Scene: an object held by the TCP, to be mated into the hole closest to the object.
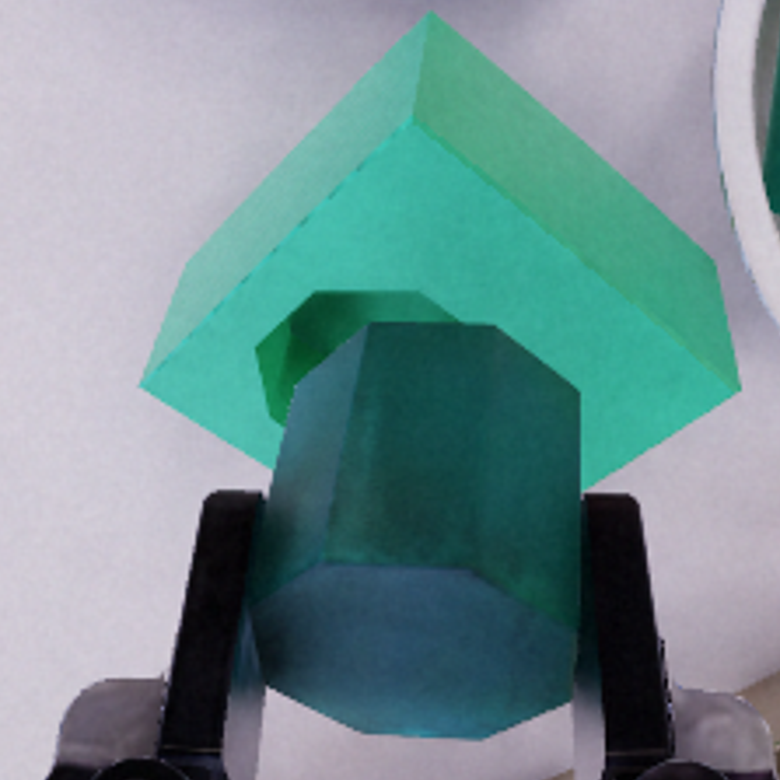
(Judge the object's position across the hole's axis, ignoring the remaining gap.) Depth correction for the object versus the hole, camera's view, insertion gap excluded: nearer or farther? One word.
farther

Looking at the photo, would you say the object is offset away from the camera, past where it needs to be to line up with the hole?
No

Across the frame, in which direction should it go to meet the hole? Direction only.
left

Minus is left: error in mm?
10.2 mm
